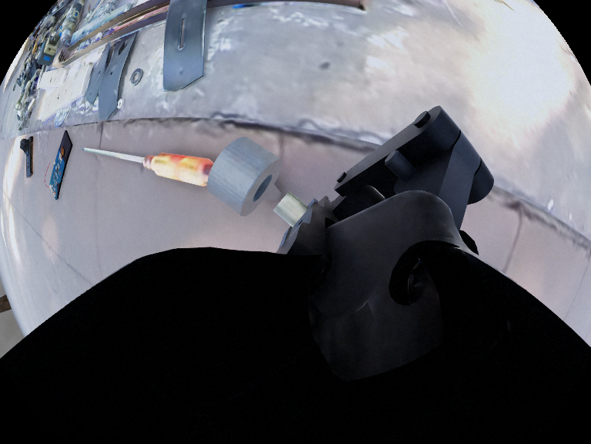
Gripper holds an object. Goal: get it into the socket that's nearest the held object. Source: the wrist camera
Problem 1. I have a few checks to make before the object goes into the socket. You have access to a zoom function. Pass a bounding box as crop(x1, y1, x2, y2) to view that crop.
crop(220, 150, 320, 250)
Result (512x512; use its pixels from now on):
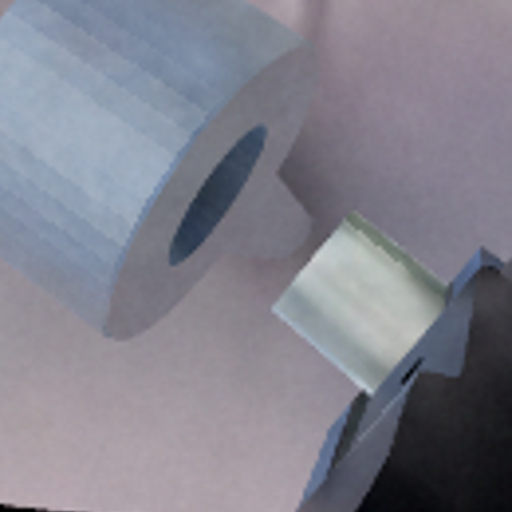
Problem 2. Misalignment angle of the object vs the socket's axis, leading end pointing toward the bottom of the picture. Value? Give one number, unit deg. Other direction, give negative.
-5.2
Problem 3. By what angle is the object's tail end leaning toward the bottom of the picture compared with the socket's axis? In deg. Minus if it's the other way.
5.2
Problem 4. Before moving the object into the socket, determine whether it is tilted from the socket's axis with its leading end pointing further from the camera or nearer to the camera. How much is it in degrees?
nearer, 8.2°
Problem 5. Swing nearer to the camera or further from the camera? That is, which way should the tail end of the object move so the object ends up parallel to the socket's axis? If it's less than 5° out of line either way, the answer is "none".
nearer
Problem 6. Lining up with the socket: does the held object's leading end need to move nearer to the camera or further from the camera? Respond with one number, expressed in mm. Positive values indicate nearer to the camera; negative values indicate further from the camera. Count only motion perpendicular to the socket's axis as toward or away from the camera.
1.8
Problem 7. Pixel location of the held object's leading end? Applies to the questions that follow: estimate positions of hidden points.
(312, 259)
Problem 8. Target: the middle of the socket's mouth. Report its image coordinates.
(217, 195)
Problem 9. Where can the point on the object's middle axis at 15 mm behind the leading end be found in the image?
(403, 336)
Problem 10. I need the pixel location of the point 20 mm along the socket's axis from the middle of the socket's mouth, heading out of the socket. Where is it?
(347, 286)
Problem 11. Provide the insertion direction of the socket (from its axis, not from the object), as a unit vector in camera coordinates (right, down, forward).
[-0.82, -0.57, 0.04]
